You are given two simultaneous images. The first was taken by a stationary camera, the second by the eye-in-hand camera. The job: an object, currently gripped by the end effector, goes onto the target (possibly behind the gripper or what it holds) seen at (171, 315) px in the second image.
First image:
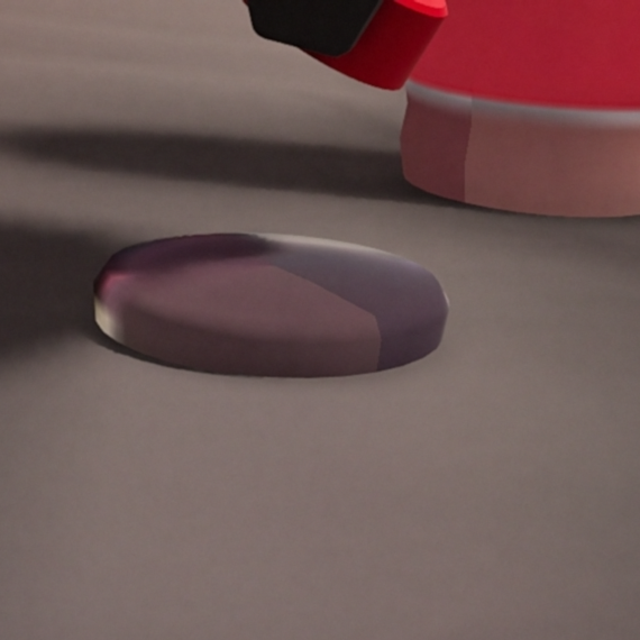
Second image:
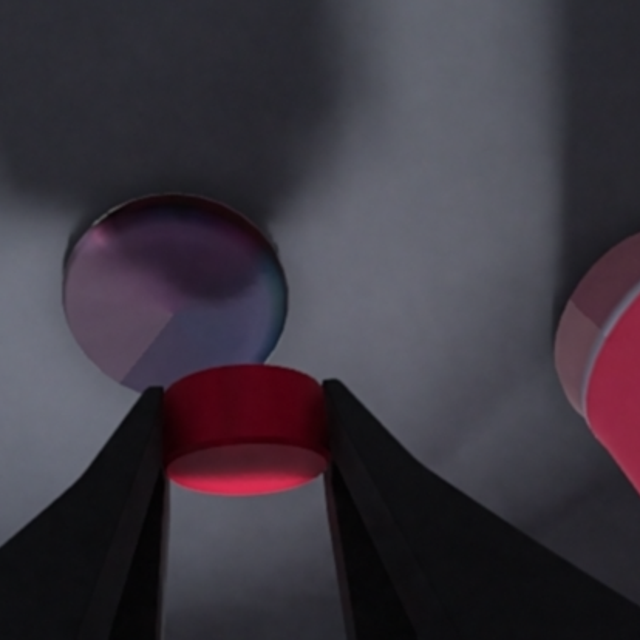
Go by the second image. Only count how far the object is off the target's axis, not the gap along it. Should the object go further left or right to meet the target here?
left
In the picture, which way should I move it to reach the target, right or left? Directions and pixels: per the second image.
left
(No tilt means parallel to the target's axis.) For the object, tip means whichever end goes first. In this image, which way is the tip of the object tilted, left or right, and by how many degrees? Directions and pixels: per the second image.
Left, 3 degrees
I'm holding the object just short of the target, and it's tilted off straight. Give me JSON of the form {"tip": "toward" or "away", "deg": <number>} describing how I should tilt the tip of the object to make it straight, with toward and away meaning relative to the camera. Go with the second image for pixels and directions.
{"tip": "away", "deg": 27}
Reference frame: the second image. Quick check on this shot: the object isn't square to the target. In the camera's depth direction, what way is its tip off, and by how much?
Toward the camera, 27°
